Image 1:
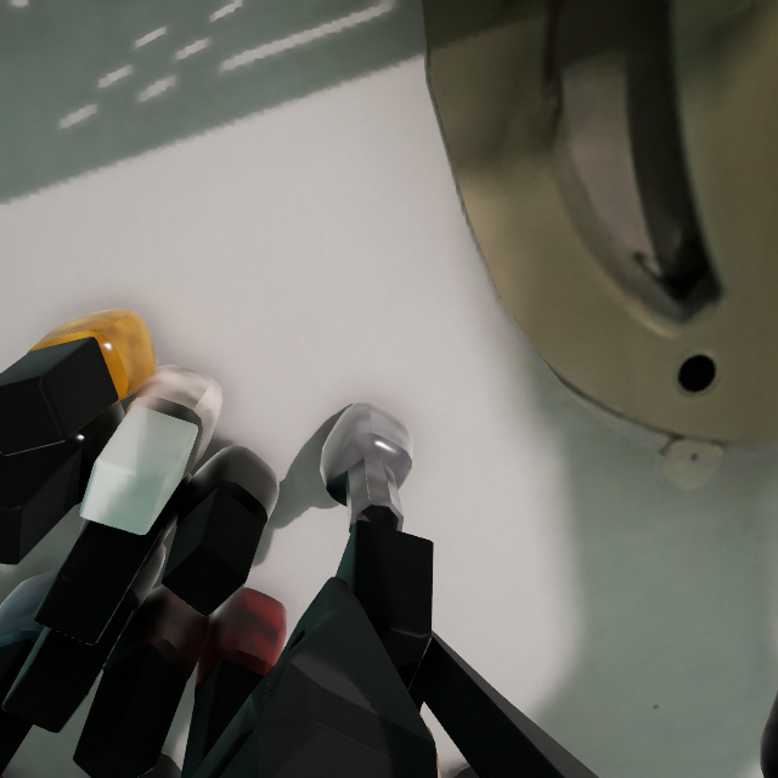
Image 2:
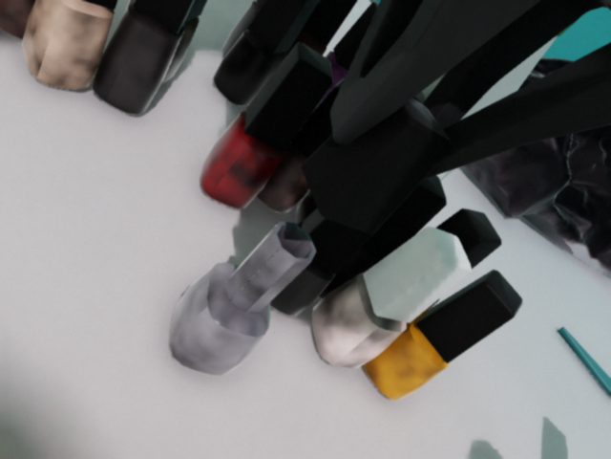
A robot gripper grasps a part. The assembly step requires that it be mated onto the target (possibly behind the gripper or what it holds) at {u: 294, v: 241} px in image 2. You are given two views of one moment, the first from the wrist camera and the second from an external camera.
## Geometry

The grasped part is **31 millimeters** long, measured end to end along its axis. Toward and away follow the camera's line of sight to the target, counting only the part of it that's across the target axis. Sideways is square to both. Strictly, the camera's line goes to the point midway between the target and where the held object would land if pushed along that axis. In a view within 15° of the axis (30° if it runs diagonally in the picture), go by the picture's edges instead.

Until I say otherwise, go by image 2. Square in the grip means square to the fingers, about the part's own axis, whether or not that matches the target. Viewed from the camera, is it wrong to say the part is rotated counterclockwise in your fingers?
No
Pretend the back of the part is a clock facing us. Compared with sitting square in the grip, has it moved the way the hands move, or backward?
It has moved backward, 15°.
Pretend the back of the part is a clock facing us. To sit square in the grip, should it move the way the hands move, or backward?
It should move the way the hands move, 15°.
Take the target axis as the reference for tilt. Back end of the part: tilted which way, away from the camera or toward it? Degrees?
Away from the camera, 6°
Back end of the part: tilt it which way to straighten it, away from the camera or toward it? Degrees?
Toward the camera, 6°
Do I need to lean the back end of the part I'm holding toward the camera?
Yes.
